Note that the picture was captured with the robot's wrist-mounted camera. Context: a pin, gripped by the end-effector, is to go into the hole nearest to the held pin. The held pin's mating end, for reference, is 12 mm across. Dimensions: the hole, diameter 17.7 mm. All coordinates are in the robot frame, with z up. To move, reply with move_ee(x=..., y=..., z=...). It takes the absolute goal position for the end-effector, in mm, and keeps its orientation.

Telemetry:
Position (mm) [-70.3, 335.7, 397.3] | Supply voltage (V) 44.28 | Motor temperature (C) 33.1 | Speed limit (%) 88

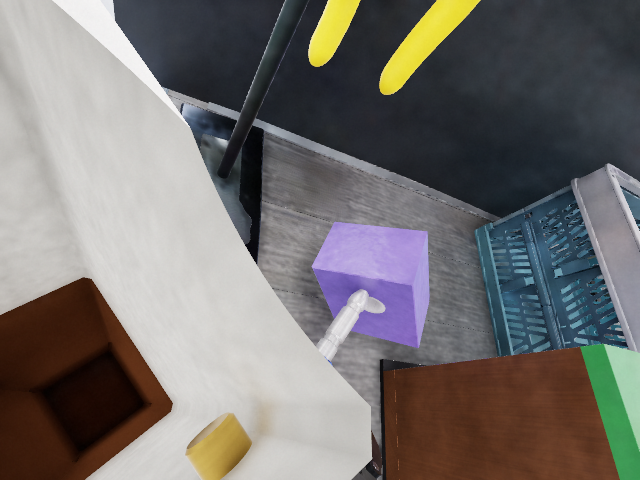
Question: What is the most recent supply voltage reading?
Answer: 44.28 V
